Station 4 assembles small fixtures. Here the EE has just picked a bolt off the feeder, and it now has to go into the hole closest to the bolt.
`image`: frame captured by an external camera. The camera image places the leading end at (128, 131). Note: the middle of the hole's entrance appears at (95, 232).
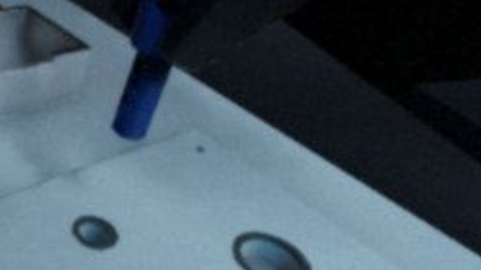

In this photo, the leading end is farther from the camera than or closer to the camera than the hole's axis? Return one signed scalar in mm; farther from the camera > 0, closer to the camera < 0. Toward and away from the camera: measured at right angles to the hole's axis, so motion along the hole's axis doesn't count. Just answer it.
3.0
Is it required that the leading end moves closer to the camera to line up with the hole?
Yes
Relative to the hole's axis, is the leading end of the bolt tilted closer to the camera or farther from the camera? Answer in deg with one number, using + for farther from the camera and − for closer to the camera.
0
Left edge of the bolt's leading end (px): (111, 125)
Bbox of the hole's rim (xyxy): [78, 221, 111, 243]
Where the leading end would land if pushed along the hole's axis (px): (96, 224)
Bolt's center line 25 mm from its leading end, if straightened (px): (164, 25)
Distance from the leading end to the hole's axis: 3.1 mm
